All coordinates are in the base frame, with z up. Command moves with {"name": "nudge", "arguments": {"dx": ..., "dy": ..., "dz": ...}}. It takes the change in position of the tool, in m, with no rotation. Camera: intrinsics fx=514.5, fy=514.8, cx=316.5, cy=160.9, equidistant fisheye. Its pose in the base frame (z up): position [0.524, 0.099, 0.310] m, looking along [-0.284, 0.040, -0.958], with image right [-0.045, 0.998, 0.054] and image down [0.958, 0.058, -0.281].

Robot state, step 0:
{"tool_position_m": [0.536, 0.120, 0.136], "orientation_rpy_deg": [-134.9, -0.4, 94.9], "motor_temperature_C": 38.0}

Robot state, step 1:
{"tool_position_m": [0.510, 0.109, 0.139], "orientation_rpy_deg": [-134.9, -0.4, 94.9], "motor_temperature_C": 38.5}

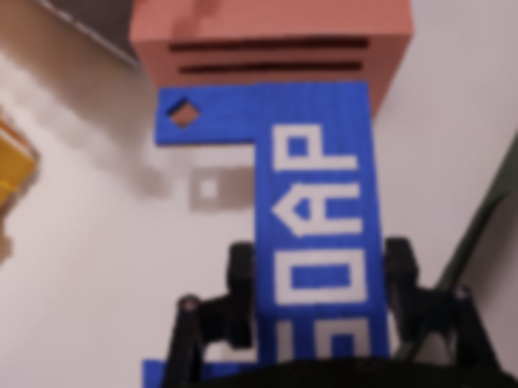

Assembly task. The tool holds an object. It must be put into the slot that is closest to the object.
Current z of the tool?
0.139
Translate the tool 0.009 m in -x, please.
{"name": "nudge", "arguments": {"dx": -0.009, "dy": 0.000, "dz": 0.000}}
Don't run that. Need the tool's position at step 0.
[0.536, 0.120, 0.136]
